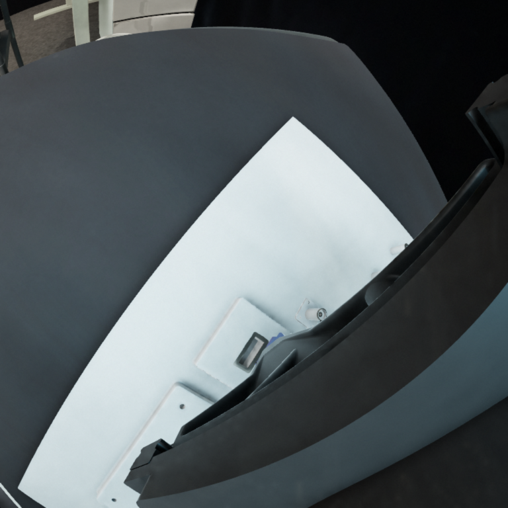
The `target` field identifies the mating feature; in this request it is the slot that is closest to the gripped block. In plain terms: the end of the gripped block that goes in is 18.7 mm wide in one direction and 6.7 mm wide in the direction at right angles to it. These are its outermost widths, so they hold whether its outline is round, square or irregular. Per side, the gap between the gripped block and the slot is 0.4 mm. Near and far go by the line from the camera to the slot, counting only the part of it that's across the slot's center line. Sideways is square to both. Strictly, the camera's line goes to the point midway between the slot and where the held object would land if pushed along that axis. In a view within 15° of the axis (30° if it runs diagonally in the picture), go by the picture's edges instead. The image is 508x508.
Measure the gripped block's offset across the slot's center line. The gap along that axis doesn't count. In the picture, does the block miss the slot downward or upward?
It misses upward in the picture.

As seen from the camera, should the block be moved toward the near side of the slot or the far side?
near
